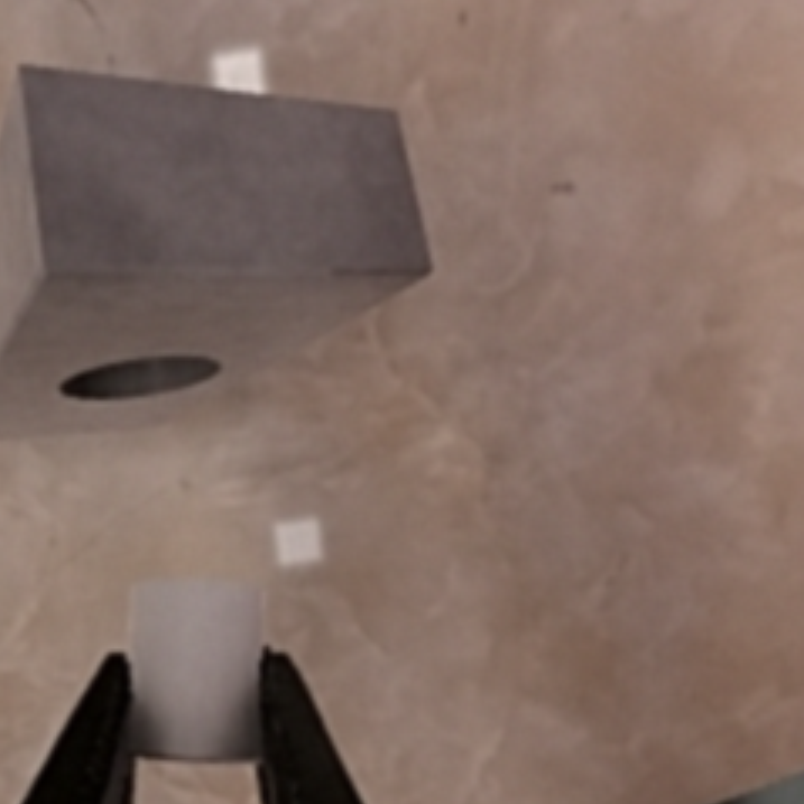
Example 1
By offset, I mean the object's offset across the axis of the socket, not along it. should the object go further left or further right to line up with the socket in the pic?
further left
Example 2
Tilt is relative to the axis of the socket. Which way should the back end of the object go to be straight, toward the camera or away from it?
Away from the camera, by 13°.
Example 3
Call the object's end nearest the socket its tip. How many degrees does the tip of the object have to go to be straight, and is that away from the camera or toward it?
13°, toward the camera
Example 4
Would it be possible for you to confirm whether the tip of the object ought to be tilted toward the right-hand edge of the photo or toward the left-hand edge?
It ought to be tilted toward the left-hand edge.
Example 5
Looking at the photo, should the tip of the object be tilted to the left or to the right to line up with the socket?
To the left.
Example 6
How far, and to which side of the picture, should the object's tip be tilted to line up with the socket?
11° to the left
